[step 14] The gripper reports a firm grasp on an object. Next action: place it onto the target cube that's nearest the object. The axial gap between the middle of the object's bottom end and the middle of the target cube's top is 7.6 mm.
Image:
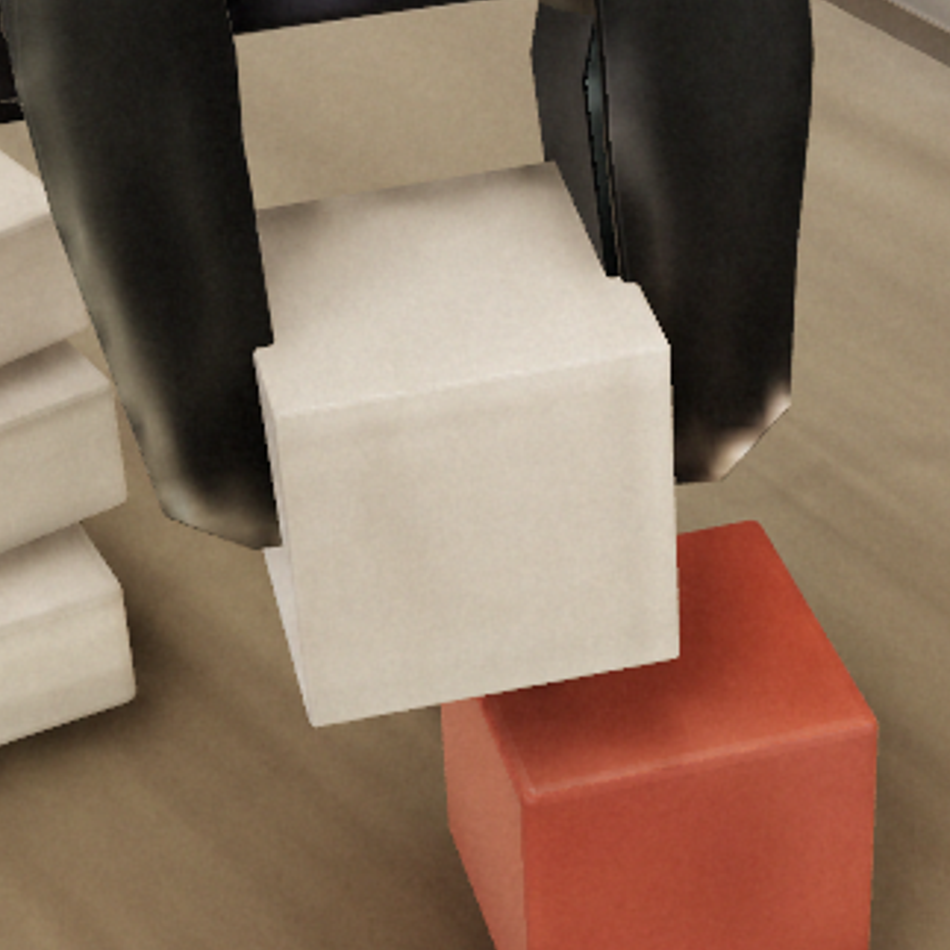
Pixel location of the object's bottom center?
(458, 584)
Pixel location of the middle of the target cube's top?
(648, 647)
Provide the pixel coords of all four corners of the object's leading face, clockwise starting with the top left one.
(252, 514), (589, 453), (681, 660), (311, 730)
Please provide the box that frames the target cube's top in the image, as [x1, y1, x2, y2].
[428, 511, 884, 799]
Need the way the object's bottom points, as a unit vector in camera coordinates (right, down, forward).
[0.06, 0.82, 0.57]
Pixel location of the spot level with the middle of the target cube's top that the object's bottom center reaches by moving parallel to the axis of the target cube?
(463, 658)
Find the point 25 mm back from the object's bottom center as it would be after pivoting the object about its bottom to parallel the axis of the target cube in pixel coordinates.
(441, 317)
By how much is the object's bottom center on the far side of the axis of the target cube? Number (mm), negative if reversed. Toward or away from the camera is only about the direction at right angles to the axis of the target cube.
-1
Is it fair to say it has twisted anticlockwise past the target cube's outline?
No
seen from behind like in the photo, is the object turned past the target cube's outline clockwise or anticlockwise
clockwise
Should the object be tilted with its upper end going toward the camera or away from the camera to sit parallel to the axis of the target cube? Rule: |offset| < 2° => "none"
none
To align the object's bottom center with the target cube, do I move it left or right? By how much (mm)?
Right, 15 mm
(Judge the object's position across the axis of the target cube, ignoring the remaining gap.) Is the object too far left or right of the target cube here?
left
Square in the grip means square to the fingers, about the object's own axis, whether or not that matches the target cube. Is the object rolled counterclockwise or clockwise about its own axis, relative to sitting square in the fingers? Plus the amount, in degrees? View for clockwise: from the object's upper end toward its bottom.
Counterclockwise, 1°
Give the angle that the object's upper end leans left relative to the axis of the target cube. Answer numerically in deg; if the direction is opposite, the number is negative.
1
